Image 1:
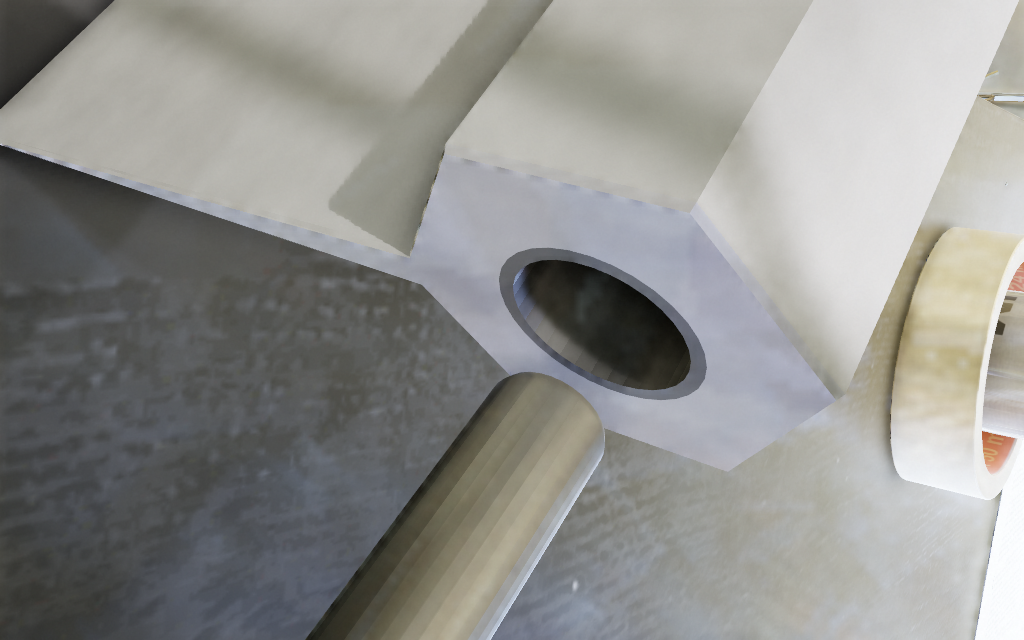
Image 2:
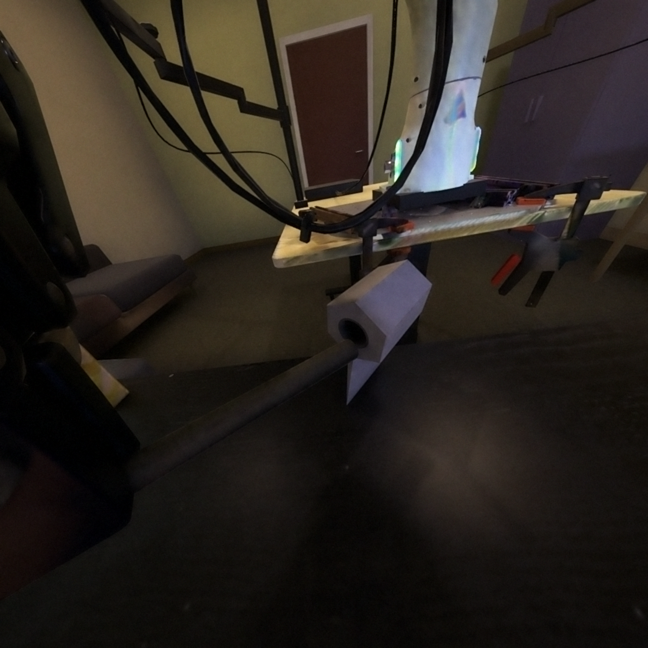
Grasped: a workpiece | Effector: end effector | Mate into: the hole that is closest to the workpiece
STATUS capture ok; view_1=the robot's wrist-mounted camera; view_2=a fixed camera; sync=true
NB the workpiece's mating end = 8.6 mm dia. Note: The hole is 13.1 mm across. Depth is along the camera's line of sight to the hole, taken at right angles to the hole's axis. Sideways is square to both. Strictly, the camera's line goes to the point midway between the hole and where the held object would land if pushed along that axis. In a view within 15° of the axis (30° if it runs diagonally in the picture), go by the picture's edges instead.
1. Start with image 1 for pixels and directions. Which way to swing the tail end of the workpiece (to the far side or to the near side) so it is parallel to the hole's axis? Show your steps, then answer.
If it were straight, the workpiece would be seen about 66° from end-on
It's seen about 53° from end-on
Its tail end leans 66 - 53 = 13° to the near side, so its leading end points to the far side
Final answer: far side
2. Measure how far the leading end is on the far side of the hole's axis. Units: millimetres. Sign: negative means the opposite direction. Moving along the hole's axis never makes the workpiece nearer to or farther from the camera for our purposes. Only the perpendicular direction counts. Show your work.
Image 1: leading end at (552, 414), hole at (599, 327)
Image 2: leading end at (352, 348), hole at (352, 333)
Let g be the gap along the axis, d the offset away from image 1's camera, and s the offset to the right in image 1
s ≈ 0.3 mm
In image 1 it looks 6.6 mm out along the axis: 0.88 g + 0.48 d = 6.6
In image 2 it looks 3.9 mm across the axis (down is positive): 1.0 d - 0.02 s = 3.9
Solving: g = 5.4 mm, d = 3.9 mm
Final answer: 3.9
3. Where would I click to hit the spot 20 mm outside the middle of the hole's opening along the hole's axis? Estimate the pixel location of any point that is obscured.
(446, 586)
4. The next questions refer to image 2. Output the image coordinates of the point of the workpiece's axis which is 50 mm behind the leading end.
(220, 423)
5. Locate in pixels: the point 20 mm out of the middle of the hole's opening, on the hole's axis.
(320, 364)
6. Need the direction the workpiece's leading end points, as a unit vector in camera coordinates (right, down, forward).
[0.82, -0.38, 0.44]
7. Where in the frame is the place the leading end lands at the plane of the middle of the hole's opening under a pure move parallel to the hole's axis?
(359, 340)
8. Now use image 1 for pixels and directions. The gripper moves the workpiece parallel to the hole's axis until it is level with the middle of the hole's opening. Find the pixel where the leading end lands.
(589, 353)
